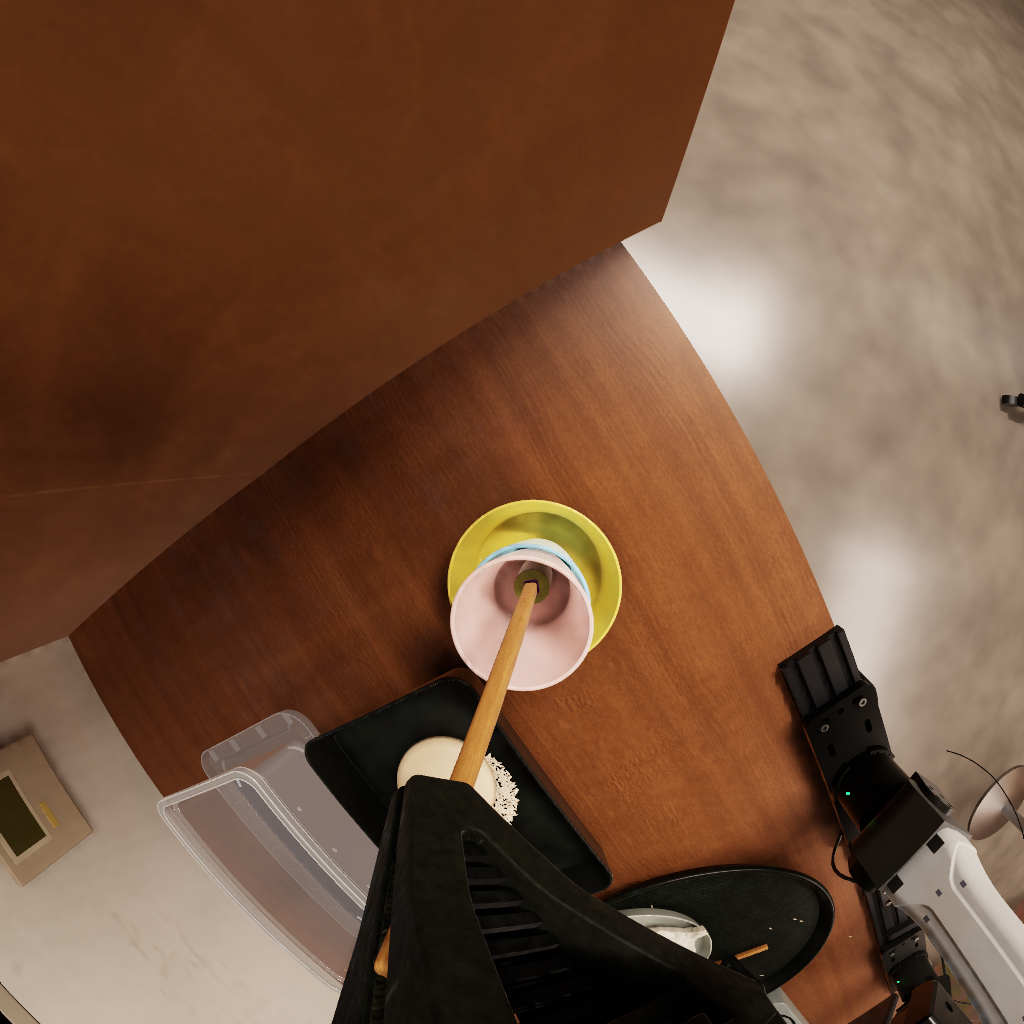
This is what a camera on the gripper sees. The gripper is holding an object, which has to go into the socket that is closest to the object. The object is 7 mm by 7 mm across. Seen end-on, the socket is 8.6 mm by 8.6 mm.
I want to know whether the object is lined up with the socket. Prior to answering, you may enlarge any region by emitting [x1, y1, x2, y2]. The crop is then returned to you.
[480, 520, 580, 620]
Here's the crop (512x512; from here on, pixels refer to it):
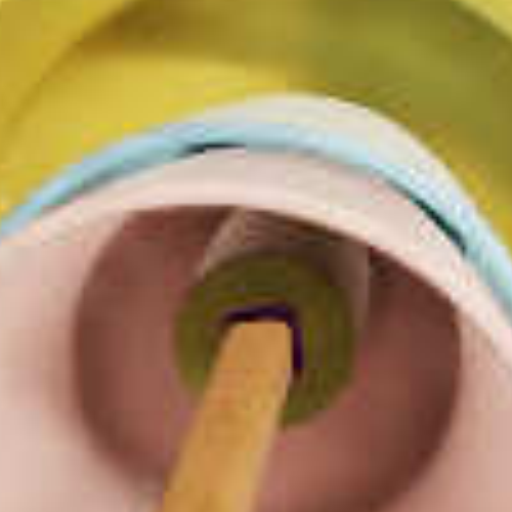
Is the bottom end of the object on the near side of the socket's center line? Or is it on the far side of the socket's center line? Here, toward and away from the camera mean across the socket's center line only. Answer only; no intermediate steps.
Near side
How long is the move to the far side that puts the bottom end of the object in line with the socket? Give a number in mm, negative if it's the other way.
4.8
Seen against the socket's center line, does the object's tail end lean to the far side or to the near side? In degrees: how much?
0 deg
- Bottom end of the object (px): [260, 350]
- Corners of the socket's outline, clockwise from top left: [223, 313], [294, 305], [304, 374], [233, 382]
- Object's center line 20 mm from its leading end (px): [243, 399]
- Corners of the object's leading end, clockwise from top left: [227, 321], [290, 319], [293, 379], [230, 381]
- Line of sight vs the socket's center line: 15 deg
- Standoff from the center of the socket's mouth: 20.3 mm
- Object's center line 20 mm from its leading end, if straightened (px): [243, 399]
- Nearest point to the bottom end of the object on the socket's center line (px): [248, 390]
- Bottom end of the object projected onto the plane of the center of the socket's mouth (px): [275, 306]
